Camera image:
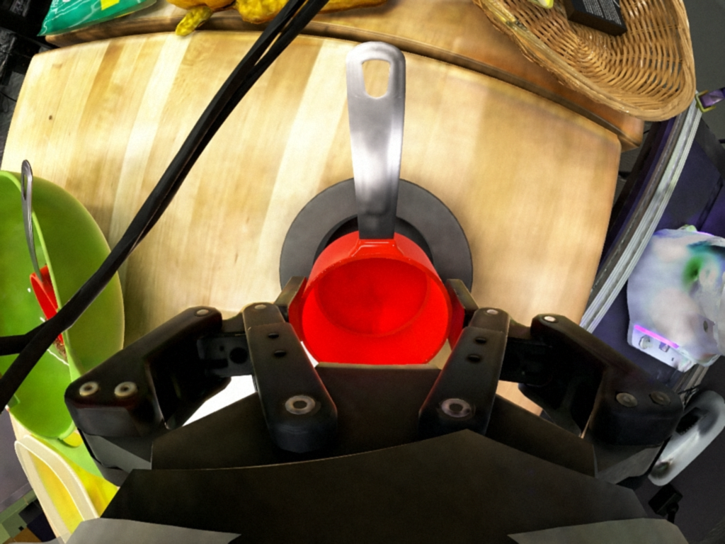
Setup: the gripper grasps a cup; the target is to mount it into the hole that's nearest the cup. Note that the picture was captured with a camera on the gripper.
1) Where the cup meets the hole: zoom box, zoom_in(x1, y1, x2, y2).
zoom_in(280, 190, 520, 430)
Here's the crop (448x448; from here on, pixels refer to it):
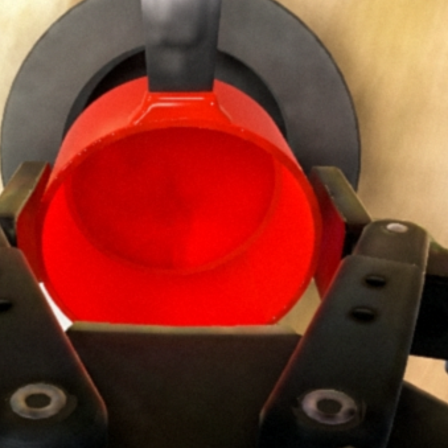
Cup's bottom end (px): [173, 182]
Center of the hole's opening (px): [176, 159]
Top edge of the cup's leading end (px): [175, 71]
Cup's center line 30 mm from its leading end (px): [179, 249]

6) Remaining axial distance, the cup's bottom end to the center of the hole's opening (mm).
Unclear when looking along the axis: roughly 0 to 18 mm. A side view would help.
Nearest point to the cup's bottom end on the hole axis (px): [173, 166]
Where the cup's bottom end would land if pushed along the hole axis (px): [176, 175]

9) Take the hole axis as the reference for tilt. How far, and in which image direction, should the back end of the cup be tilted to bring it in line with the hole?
7° to the left

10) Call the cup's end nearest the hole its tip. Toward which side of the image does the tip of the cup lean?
Left

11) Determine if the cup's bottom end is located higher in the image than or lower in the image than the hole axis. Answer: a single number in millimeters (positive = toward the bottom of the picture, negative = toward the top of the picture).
4.3

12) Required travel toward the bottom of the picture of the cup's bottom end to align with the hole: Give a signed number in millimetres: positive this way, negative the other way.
-4.3

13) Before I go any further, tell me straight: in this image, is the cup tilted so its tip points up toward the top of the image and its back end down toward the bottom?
Yes

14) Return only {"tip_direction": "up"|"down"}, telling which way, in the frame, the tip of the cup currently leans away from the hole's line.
{"tip_direction": "up"}
